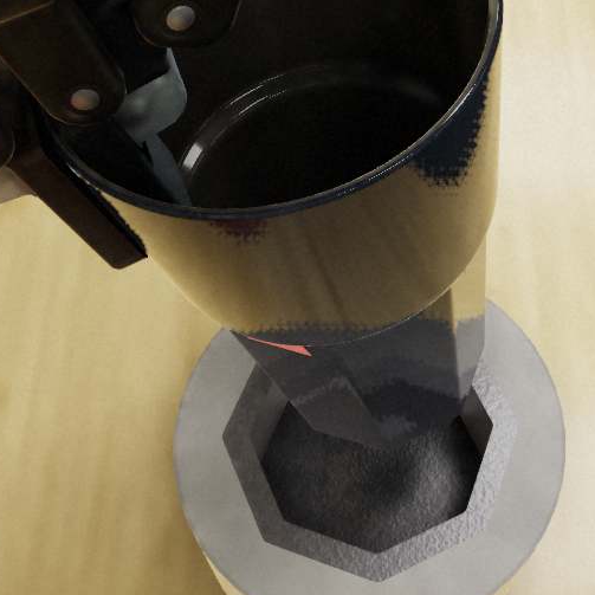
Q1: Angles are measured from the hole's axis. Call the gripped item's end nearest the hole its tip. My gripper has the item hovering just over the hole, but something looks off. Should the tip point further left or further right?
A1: Further left.

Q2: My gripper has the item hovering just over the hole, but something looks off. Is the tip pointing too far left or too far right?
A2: Too far right.

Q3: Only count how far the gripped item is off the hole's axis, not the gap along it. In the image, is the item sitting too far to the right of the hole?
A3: Yes

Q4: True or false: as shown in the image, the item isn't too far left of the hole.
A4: True

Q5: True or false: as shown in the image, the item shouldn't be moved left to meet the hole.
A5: False

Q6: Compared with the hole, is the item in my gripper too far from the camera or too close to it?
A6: It's too far from the camera.
